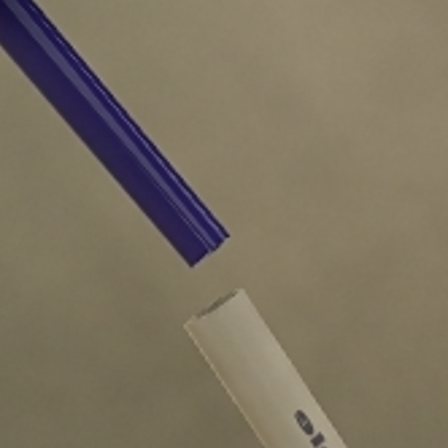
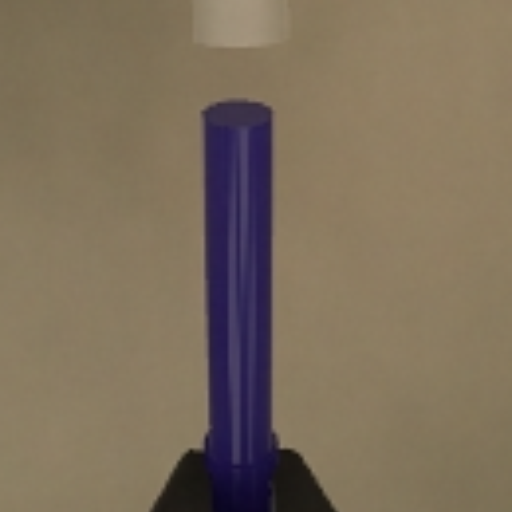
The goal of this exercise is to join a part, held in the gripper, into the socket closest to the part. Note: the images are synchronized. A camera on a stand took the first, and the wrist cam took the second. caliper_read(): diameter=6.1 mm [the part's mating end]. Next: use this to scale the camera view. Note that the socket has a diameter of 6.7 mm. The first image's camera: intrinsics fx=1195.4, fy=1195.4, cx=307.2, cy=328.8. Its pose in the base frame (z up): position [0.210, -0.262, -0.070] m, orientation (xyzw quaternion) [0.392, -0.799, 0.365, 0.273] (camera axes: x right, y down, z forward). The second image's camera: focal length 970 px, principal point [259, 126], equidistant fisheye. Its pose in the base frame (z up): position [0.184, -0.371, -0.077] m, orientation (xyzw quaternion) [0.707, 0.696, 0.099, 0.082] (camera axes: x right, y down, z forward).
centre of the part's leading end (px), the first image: [211, 252]
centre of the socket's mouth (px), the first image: [213, 306]
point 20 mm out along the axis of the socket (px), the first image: [118, 163]
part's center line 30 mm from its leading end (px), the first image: [41, 52]
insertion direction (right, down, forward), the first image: [0.54, 0.83, 0.16]
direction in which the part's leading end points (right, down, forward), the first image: [0.65, 0.76, 0.05]
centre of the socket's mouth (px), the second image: [240, 39]
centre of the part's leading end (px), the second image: [237, 113]
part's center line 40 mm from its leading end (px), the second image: [241, 467]
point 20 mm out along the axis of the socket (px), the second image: [244, 255]
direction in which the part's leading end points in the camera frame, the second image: [0.00, -0.92, -0.40]
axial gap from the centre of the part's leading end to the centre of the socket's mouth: 5.7 mm
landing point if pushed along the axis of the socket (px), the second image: [236, 46]
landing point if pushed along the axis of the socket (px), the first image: [237, 293]

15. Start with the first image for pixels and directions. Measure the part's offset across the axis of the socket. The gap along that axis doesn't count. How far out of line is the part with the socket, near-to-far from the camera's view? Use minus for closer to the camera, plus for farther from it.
-2.2 mm

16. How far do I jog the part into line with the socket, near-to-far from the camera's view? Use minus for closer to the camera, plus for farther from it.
+2.2 mm

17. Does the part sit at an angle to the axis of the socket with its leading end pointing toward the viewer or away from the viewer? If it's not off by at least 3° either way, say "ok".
toward

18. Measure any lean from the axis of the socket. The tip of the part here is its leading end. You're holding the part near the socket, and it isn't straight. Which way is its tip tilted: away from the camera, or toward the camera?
toward

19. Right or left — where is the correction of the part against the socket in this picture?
Left

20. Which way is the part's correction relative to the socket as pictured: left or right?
Left

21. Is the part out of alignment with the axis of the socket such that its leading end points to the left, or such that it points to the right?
right

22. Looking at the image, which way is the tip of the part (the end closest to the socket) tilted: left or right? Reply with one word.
right

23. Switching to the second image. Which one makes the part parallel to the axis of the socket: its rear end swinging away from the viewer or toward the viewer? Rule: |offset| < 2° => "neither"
toward

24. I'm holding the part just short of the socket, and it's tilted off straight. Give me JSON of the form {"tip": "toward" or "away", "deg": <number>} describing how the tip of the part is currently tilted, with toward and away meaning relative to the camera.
{"tip": "toward", "deg": 9}
